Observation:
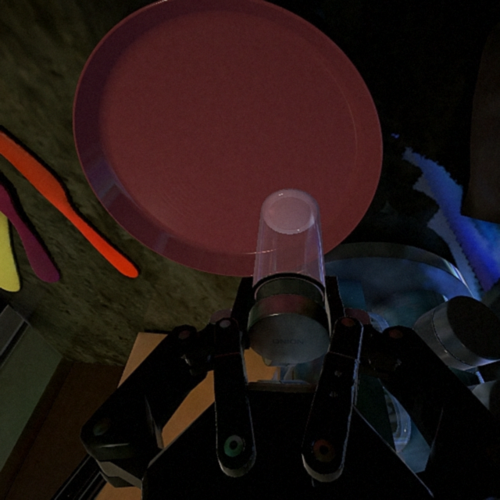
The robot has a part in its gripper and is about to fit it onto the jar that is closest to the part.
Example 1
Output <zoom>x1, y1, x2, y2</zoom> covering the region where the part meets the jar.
<zoom>220, 260, 340, 380</zoom>
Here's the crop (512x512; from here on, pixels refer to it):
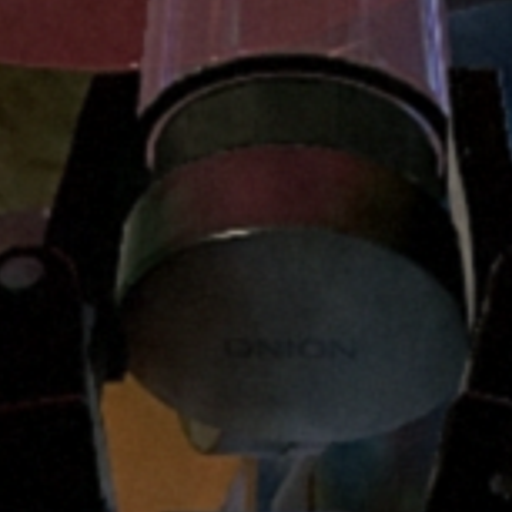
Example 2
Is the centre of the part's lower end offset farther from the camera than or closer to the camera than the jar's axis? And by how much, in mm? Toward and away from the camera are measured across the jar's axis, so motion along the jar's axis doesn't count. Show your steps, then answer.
Leading end at [290, 261], jar at [292, 226]
Gap along the axis ≈ 3.2 mm
Pushed straight on, it lands at [290, 240]
Its miss has a component of 13.4 px farther from the camera
Scale that way ≈ 4.28 px/mm
Offset = 13.4 / 4.28 = 3.1 mm
So: 3.1 mm farther
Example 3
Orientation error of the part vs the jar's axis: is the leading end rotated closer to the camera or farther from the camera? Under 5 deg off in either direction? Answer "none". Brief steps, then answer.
Leading end at [290, 261]
10 mm back along its center line: [288, 327]
If it were straight, that would be at [289, 333]
The difference has a component of 5.2 px closer to the camera
At about 4.08 px/mm, that's 5.2 / 4.08 = 1.3 mm
Its rear end leans asin(1.3 / 10) = 7° that way, so its leading end points farther from the camera
So: Farther
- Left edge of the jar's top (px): [145, 221]
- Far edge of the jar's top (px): [291, 302]
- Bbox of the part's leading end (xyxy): [122, 142, 465, 363]
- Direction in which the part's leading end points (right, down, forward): [0.11, -0.62, 0.77]
